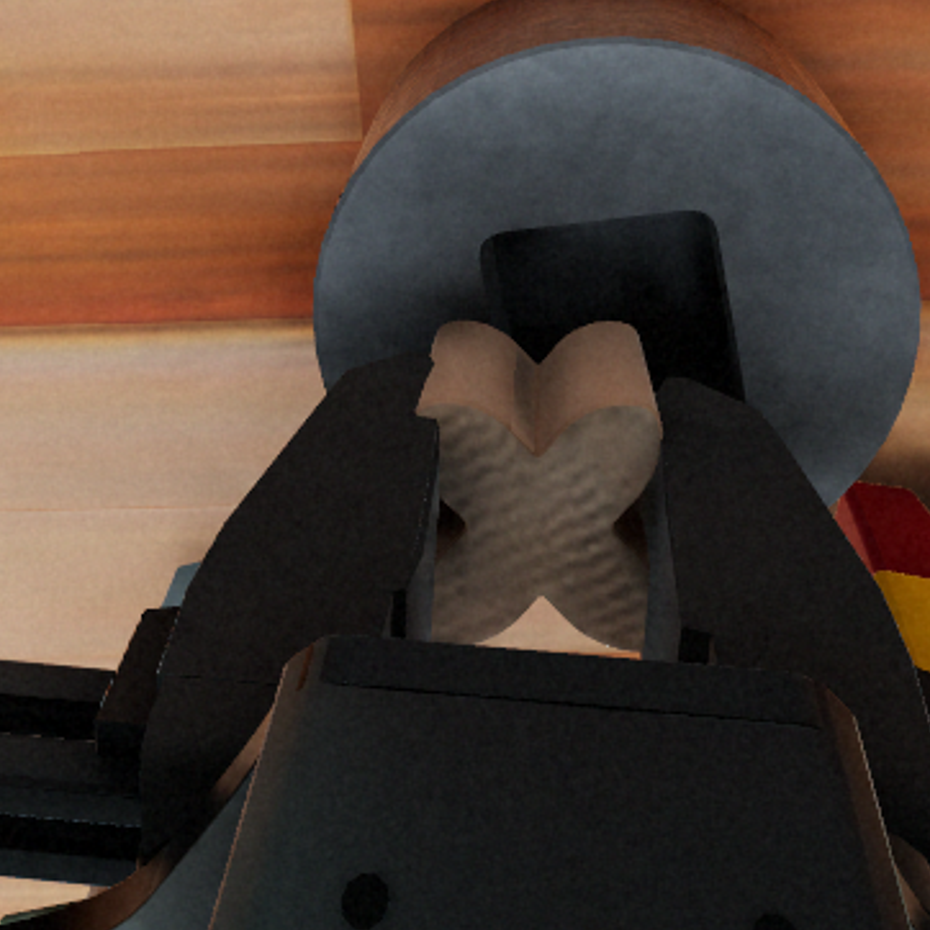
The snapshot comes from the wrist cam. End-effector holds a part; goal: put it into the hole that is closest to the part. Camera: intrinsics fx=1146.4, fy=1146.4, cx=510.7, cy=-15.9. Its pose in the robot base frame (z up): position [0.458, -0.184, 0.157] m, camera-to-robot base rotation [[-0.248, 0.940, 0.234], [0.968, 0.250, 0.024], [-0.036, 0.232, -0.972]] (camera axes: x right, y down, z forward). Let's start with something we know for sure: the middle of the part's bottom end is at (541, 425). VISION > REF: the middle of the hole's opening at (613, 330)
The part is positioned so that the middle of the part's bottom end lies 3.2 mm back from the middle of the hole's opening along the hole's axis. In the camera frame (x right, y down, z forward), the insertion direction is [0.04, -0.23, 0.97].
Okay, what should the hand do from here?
Swing the part's rear end 12° away from the camera, pivoting on its leading end. Twist it 8° counterclockwise, as seen from its rear end. Shift the part 9.1 mm right and 10.5 mm toward the camera. Then guide it straight in.

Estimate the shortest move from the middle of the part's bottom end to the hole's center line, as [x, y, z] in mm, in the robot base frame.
[-12.7, 5.7, 0.0]

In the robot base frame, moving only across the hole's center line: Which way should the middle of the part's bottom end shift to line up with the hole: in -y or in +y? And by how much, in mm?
+y, 5.7 mm

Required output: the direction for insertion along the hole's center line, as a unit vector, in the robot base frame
[0.00, 0.00, -1.00]

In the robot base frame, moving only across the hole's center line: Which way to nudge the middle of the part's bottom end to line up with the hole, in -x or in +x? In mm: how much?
-x, 12.7 mm

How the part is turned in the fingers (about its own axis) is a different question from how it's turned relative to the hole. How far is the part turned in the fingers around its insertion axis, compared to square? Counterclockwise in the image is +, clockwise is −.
6°

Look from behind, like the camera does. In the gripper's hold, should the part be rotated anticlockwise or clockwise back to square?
It should be rotated clockwise by 6 degrees.
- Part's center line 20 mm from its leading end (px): (541, 505)
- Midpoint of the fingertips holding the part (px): (545, 449)
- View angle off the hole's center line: 30°
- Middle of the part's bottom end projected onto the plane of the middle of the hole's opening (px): (541, 409)
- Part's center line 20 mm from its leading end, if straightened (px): (539, 542)
